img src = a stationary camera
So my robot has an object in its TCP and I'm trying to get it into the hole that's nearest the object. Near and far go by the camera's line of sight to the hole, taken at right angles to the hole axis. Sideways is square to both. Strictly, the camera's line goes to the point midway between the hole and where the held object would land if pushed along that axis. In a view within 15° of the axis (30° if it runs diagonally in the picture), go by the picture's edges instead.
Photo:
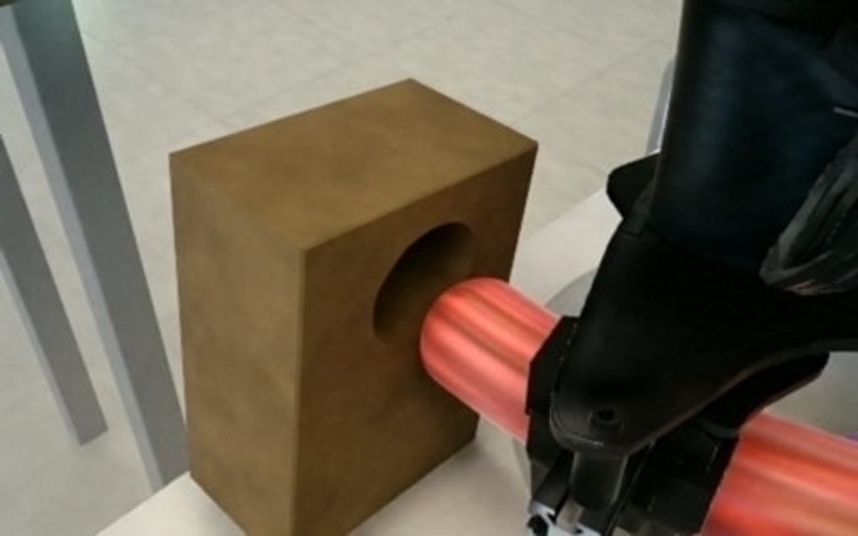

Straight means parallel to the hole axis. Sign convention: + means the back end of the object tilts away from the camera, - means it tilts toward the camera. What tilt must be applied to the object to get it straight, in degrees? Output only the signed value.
-9

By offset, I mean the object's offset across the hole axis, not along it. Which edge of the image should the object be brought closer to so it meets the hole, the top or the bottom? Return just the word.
top

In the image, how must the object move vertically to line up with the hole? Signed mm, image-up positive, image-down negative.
+5.4 mm

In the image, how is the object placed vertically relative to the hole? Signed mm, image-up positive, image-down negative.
-5.4 mm

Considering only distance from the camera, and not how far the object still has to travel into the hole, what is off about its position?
It is too far from the camera

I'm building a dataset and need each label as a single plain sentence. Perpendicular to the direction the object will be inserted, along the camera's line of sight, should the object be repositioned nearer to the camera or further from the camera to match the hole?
It should be repositioned nearer to the camera.

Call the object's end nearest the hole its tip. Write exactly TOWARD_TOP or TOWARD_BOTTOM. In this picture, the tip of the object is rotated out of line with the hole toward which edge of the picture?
TOWARD_BOTTOM

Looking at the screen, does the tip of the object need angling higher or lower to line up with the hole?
Higher
